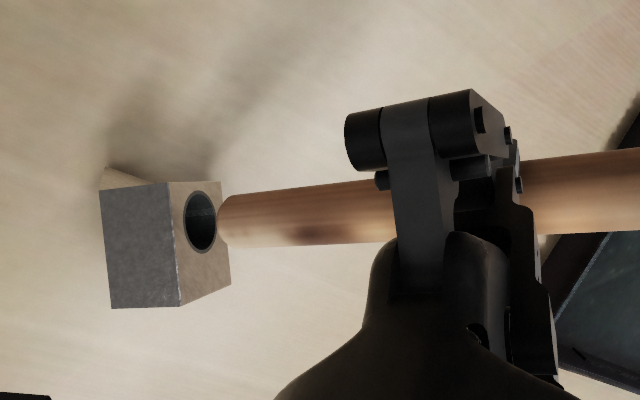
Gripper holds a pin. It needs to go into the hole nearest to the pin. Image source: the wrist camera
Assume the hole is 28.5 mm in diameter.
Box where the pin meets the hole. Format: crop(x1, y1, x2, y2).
crop(150, 110, 410, 370)
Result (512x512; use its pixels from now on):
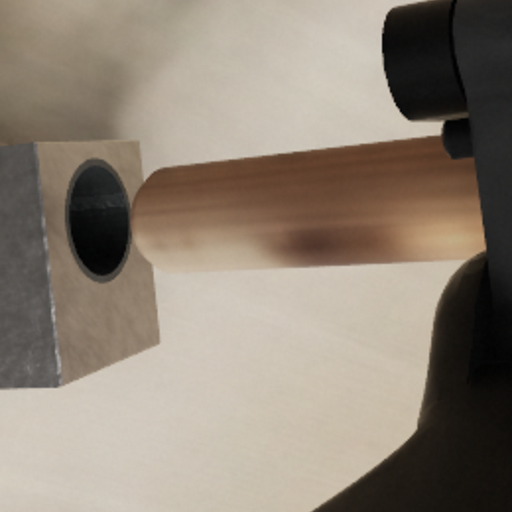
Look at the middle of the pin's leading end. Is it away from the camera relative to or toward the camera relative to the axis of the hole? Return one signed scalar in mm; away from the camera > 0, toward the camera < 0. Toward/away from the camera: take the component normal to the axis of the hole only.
0
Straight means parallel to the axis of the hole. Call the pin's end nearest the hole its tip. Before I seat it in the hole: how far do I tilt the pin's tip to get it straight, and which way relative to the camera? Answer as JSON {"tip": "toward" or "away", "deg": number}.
{"tip": "toward", "deg": 13}
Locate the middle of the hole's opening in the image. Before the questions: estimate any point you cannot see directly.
(100, 220)
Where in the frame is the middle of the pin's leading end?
(160, 221)
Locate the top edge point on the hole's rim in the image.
(95, 165)
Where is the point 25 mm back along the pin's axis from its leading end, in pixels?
(239, 214)
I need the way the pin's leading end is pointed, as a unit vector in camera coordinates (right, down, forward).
[-0.86, 0.09, 0.51]
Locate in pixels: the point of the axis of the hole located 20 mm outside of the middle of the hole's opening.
(169, 214)
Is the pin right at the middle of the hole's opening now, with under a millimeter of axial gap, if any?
no
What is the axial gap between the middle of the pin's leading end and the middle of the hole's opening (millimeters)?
17
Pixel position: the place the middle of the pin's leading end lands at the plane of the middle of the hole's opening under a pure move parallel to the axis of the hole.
(100, 226)
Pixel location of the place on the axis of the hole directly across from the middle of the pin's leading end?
(160, 215)
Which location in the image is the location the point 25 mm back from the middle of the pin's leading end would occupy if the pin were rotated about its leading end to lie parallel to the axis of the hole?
(250, 213)
